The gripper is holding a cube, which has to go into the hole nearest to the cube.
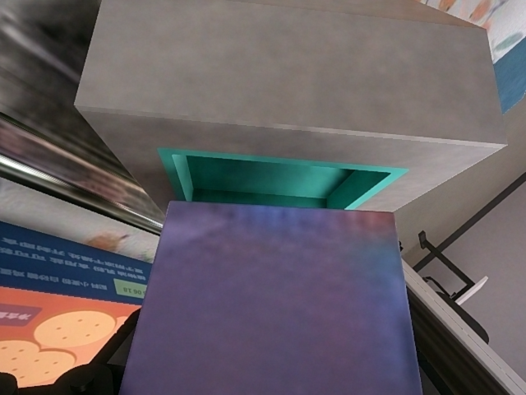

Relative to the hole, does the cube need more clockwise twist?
Yes.
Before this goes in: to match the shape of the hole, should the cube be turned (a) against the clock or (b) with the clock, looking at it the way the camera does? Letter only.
b
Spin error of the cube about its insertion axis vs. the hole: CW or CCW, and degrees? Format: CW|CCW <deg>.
CCW 5
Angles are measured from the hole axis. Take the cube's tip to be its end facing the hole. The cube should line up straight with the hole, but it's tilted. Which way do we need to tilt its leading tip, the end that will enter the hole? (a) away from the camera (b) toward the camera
b
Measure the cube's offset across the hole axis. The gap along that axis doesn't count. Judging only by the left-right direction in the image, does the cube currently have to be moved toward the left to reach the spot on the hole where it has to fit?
Yes
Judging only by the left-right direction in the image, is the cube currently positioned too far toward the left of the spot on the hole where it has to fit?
No
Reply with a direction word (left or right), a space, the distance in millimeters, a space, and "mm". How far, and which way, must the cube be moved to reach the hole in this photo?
left 2.8 mm
